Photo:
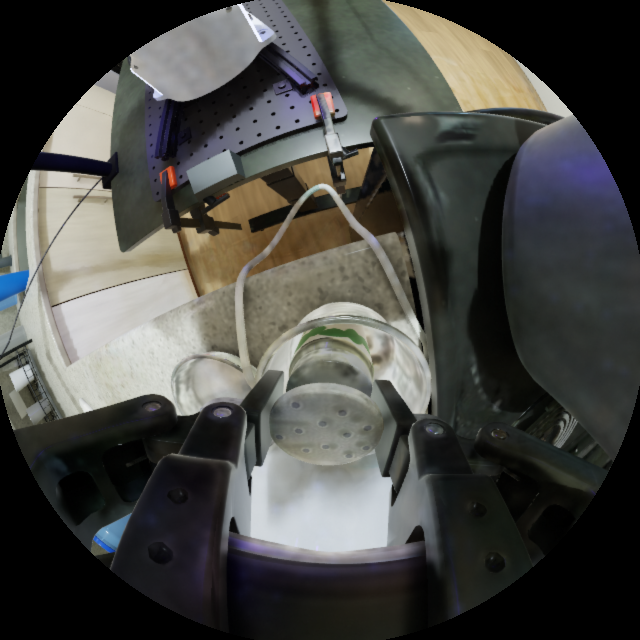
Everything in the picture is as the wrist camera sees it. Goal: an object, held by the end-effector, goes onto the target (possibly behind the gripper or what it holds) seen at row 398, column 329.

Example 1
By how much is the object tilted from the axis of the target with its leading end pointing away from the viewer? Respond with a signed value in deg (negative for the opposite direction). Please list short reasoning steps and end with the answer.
If it were straight, the object would be seen about 45° from end-on
It's seen about 47° from end-on
Its tail end leans 47 - 45 = 2° away from the viewer, so its leading end points toward the viewer
Final answer: -2

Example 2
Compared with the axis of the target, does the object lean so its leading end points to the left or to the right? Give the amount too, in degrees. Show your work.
Leading end at (325, 425)
10 mm back along its center line: (324, 447)
If it were straight, that would be at (323, 446)
The difference has a component of 0.8 px to the right
At about 3.21 px/mm, that's 0.8 / 3.21 = 0.2 mm
Its tail end leans asin(0.2 / 10) = 1° that way, so its leading end points to the left
Final answer: left, 1°

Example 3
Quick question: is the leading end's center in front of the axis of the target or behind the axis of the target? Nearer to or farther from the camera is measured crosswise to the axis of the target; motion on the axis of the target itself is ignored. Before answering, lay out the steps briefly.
Leading end at (325, 425), target at (329, 398)
Gap along the axis ≈ 26.0 mm
Pushed straight on, it lands at (330, 384)
Its miss has a component of 14.3 px toward the viewer
Scale that way ≈ 1.76 px/mm
Offset = 14.3 / 1.76 = 8.1 mm
Final answer: in front
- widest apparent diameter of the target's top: 88 px
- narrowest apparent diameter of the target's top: 69 px
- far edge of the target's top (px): (325, 429)
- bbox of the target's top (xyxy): [285, 360, 373, 429]
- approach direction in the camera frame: [0.09, -0.30, 0.95]
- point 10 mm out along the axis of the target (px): (327, 412)
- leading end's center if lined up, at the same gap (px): (324, 440)
